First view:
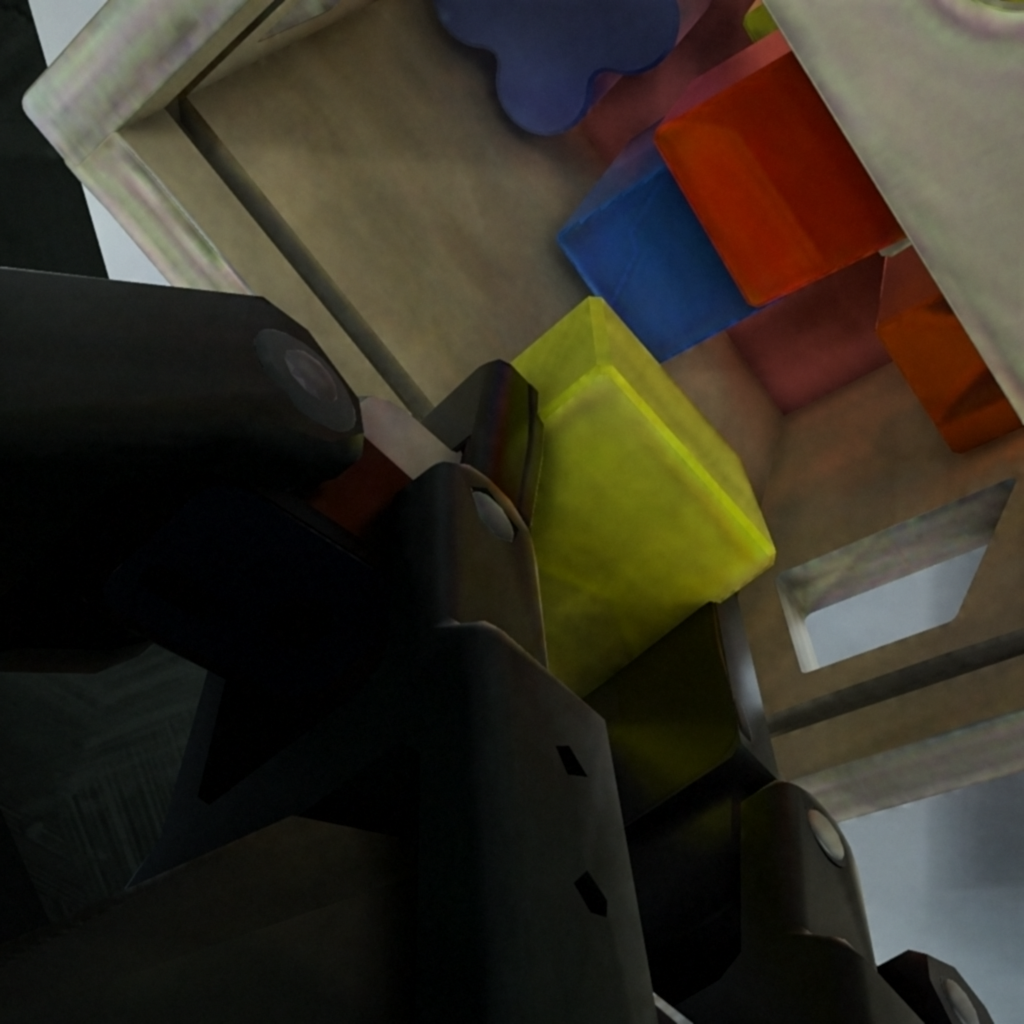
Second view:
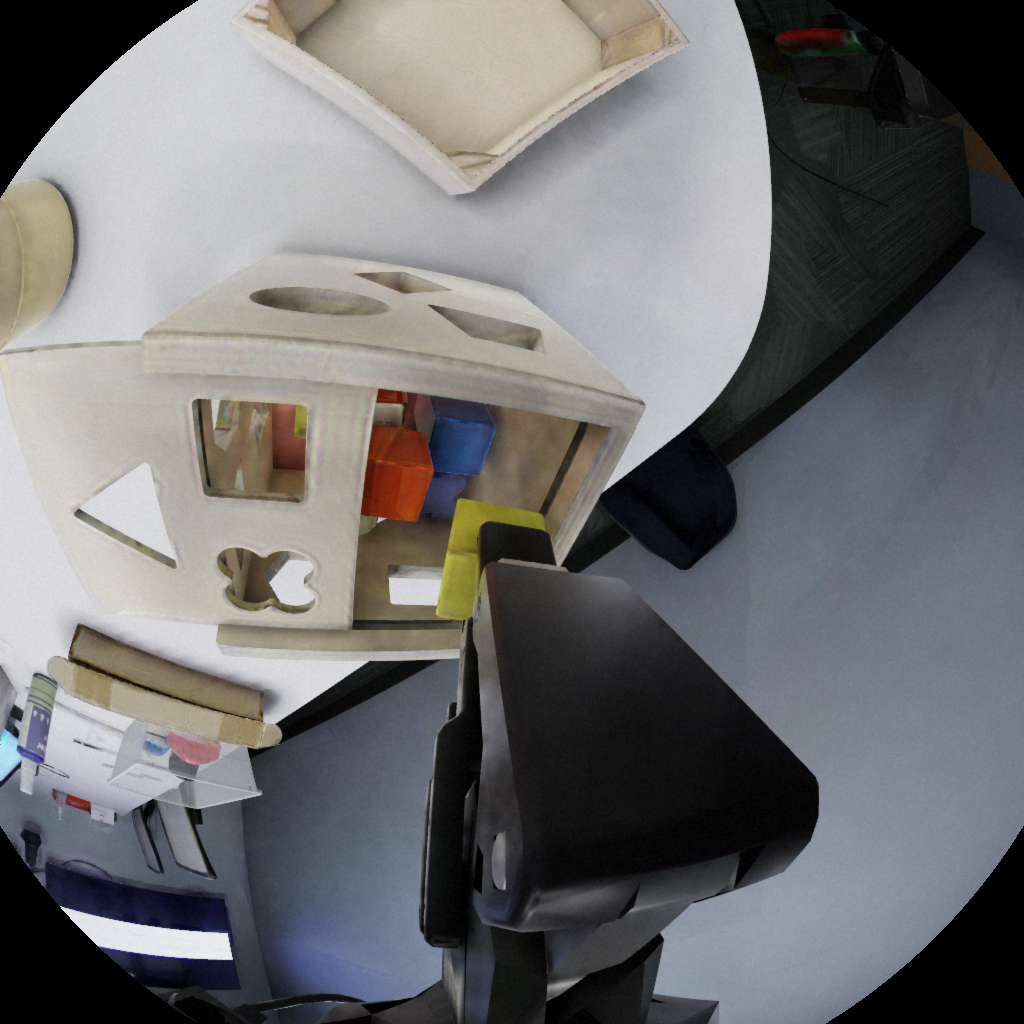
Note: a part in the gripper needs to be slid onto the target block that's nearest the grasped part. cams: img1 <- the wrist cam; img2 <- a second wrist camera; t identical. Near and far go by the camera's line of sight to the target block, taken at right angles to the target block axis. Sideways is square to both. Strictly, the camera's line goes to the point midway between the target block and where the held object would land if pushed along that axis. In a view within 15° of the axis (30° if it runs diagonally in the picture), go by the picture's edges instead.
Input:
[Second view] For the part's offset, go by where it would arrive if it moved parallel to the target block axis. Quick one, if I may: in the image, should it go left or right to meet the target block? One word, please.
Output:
left
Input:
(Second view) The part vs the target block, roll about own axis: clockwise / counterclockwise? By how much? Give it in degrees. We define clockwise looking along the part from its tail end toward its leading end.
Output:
5 degrees counterclockwise
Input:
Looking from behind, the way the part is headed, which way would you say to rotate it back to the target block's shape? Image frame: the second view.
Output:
Clockwise.
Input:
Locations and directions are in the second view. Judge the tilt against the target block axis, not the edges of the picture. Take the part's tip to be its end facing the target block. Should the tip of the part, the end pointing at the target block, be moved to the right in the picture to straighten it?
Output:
No
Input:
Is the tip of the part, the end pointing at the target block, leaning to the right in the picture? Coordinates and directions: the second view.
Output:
Yes
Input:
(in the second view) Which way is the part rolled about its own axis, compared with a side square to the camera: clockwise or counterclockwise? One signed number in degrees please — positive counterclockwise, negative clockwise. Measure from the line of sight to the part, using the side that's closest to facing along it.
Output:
-9
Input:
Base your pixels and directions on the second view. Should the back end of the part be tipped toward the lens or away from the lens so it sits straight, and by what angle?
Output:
Away from the lens, 11°
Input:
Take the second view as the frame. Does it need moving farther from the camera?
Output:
Yes.
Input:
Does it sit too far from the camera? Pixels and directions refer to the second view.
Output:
No.
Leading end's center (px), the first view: (581, 450)
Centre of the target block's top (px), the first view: (669, 266)
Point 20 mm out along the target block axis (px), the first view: (644, 313)
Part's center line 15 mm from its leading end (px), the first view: (584, 498)
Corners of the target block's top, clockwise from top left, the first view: (551, 237), (696, 144), (792, 295), (645, 374)
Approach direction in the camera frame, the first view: [0.30, -0.53, 0.79]
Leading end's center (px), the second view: (492, 538)
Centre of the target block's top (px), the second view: (459, 449)
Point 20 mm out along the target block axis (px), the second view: (467, 475)
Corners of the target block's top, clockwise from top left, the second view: (436, 417), (498, 427), (479, 477), (421, 471)
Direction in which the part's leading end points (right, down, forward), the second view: [0.00, -0.58, 0.81]
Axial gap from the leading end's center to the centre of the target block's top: 59.7 mm
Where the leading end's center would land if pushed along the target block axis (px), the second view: (462, 446)
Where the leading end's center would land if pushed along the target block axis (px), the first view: (670, 277)
